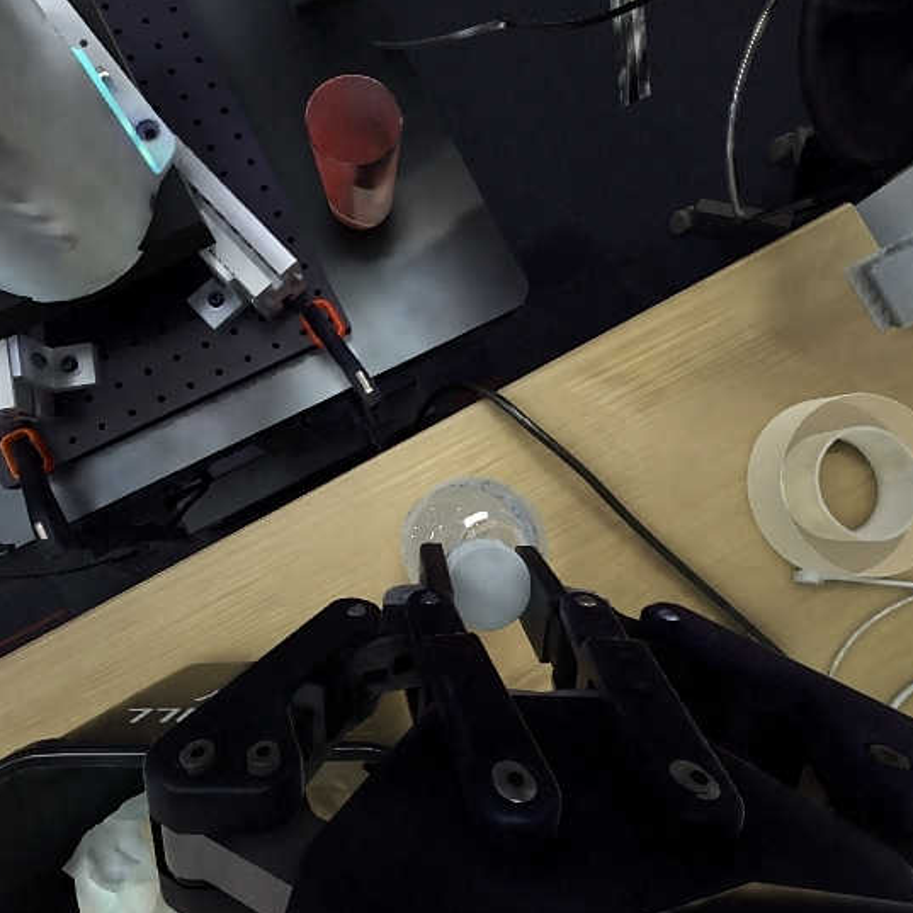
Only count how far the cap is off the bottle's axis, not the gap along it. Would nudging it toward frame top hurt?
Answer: No
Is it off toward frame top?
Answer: No
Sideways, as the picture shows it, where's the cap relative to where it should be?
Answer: Too far left
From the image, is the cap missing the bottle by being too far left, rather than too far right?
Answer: Yes
